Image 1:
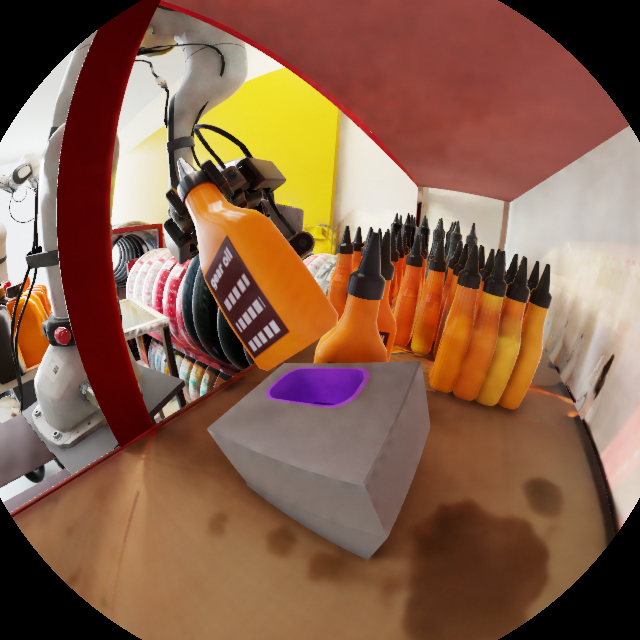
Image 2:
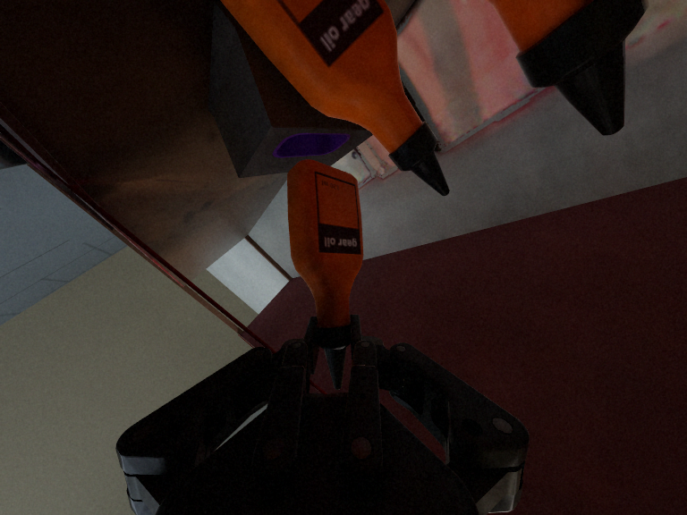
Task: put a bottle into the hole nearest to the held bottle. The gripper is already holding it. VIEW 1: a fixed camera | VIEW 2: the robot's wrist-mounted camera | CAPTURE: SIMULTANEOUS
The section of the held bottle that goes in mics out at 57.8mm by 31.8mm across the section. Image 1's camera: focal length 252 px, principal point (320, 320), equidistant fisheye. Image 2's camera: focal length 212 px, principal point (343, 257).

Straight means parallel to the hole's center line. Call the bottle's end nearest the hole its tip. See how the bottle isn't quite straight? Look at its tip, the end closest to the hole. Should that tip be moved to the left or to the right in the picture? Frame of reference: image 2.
Left
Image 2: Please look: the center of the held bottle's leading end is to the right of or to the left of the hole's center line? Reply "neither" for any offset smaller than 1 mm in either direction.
neither
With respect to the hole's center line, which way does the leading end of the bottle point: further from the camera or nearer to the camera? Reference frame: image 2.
further
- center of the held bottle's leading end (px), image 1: (300, 349)
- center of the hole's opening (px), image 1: (313, 384)
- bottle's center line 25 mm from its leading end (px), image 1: (274, 311)
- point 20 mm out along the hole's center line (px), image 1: (301, 354)
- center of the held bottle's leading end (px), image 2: (323, 175)
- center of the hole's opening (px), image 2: (313, 145)
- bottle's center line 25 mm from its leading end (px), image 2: (325, 204)
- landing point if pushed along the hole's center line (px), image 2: (313, 145)
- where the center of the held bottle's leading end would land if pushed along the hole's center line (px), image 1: (314, 384)
